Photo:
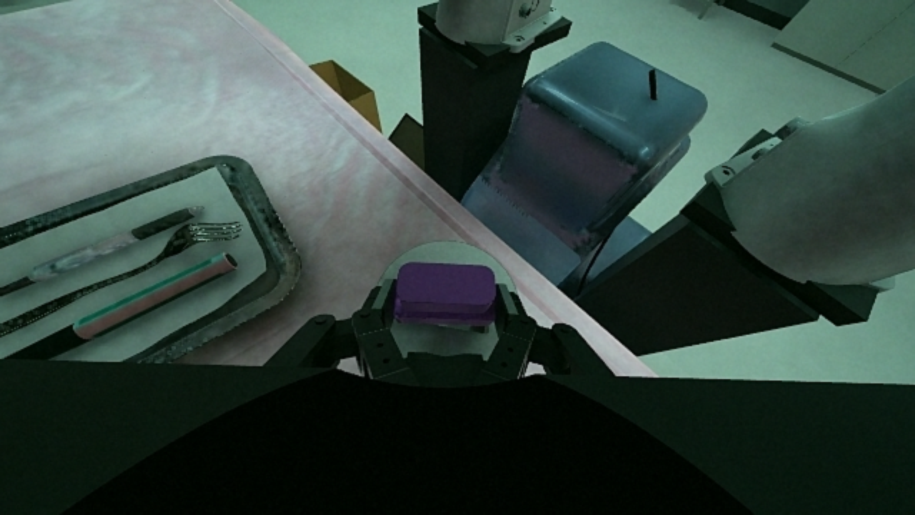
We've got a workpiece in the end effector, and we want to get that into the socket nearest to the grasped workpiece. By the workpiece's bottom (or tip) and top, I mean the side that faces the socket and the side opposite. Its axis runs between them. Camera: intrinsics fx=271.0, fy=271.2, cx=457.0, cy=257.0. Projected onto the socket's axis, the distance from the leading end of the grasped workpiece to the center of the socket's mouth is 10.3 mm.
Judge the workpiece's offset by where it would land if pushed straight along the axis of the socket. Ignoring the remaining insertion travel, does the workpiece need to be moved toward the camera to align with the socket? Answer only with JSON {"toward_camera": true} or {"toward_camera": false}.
{"toward_camera": false}
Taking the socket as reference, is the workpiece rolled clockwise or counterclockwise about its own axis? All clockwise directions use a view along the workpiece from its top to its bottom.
Counterclockwise
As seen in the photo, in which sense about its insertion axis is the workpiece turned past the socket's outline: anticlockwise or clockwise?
anticlockwise
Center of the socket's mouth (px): [447, 304]
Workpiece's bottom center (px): [445, 301]
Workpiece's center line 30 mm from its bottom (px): [446, 287]
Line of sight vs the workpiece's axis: 16°
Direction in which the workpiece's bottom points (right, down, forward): [-0.07, 0.43, 0.90]
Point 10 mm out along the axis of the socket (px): [448, 299]
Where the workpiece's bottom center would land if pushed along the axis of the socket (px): [444, 306]
